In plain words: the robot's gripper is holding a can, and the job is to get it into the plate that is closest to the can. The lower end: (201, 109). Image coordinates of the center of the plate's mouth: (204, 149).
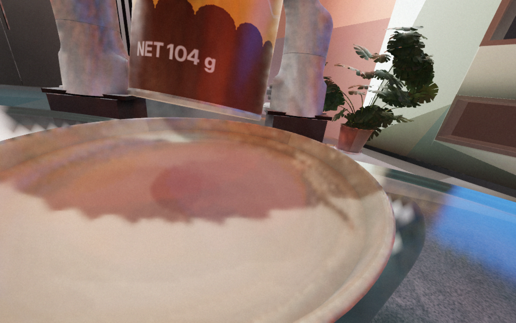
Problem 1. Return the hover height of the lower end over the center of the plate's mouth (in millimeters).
23.5 mm
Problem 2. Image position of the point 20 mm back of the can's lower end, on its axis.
(205, 71)
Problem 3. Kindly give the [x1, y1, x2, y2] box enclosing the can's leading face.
[127, 94, 260, 121]
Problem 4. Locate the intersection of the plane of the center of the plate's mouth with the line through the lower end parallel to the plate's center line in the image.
(201, 149)
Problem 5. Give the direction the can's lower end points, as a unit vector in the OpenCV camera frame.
[-0.19, 0.96, 0.20]
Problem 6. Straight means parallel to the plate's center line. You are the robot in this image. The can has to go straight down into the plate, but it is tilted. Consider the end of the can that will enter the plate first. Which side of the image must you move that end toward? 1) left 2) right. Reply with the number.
2
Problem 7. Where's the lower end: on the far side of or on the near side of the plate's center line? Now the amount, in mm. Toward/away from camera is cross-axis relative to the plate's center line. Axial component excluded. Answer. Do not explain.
Far side, 0.6 mm
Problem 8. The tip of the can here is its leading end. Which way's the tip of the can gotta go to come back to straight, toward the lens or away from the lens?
Away
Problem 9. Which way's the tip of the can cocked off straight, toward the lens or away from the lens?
Toward
